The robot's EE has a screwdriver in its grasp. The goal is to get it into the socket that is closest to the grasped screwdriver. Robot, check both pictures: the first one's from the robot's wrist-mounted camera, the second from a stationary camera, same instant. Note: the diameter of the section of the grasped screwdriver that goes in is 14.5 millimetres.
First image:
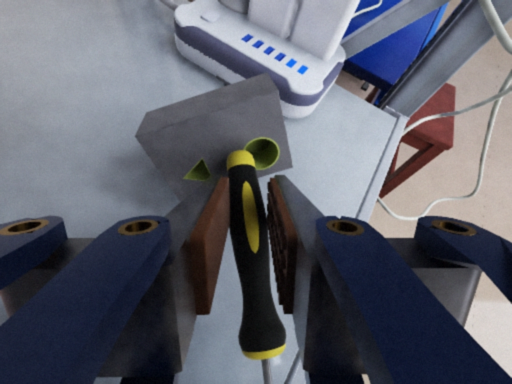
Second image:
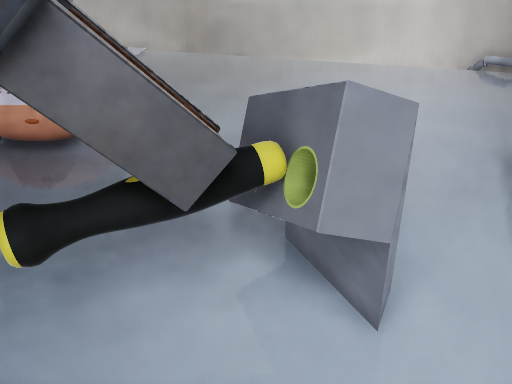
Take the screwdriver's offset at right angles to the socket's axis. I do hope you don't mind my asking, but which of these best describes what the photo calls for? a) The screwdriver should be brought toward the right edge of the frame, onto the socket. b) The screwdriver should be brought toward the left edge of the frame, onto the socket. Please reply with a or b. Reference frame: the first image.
a

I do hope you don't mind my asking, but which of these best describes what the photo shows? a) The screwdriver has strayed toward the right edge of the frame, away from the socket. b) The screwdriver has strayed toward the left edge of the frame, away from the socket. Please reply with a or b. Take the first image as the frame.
b

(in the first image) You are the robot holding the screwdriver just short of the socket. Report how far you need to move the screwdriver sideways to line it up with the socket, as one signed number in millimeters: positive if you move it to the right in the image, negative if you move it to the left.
+10 mm

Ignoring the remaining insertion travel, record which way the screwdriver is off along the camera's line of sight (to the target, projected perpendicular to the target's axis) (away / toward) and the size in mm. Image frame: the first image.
Toward, 4 mm

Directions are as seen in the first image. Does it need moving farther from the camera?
Yes.

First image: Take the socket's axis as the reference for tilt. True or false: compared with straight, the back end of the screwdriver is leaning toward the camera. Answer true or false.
false

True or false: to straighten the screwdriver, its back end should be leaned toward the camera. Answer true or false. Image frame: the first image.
true

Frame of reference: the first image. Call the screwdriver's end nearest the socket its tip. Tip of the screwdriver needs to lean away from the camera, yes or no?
Yes
